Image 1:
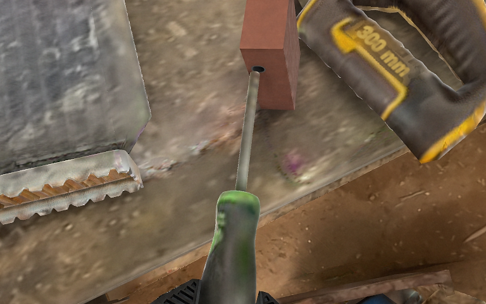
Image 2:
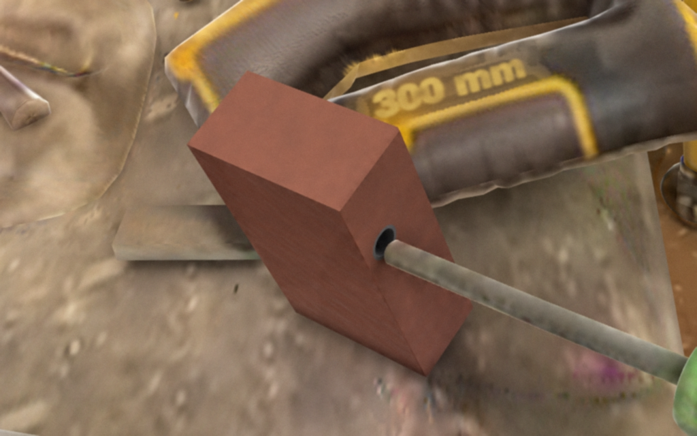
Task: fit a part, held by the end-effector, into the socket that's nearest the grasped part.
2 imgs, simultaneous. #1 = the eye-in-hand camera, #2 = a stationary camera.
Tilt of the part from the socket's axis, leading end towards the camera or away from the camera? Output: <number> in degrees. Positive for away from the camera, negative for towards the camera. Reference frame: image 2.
1.3

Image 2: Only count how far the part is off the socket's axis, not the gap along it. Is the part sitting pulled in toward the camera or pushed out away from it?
Pulled in toward the camera, 1.0 mm.

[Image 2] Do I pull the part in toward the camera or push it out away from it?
Push it out away from the camera, 1.0 mm.
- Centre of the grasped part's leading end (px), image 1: [255, 72]
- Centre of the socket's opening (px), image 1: [258, 69]
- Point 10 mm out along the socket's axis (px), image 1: [256, 85]
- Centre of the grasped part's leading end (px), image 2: [389, 250]
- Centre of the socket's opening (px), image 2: [384, 242]
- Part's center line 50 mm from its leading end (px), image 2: [593, 341]
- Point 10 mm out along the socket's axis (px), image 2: [421, 259]
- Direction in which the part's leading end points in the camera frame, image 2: [-0.77, -0.34, 0.55]
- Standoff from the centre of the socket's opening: 2.6 mm
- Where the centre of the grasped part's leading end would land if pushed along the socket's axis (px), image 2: [380, 246]
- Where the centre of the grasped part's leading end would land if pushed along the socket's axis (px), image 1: [255, 68]

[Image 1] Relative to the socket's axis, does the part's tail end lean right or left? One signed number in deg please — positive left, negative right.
0.7
